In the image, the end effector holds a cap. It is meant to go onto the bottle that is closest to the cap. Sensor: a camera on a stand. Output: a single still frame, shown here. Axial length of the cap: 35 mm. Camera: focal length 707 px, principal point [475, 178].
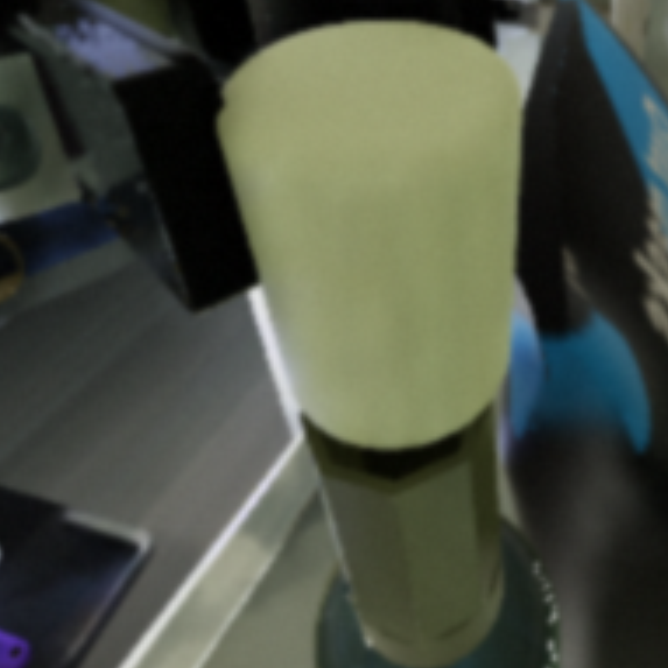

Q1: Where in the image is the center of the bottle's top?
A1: [396, 405]
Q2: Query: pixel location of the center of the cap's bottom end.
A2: [399, 351]
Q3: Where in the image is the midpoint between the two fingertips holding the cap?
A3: [357, 138]
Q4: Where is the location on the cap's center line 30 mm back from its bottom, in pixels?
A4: [379, 121]
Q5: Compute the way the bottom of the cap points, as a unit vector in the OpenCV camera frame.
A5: [-0.01, 0.80, 0.60]
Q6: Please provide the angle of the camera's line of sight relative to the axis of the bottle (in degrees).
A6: 40°
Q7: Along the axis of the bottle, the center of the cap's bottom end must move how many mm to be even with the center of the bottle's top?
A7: 3.0 mm
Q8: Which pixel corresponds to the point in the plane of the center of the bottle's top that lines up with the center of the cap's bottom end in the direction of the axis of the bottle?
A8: [402, 370]
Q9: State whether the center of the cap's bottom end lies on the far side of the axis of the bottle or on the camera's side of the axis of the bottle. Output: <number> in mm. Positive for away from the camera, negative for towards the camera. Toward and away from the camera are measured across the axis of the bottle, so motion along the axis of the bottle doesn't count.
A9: +4.7
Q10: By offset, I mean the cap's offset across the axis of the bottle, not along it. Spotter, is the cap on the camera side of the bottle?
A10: No
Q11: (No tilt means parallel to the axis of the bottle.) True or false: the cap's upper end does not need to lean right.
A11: true
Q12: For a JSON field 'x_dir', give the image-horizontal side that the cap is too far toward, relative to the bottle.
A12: right
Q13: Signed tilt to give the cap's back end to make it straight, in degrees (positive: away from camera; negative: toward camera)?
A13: +4°
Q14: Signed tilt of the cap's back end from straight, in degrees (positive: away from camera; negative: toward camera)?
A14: -4°
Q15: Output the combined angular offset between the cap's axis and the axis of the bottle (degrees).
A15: 5°
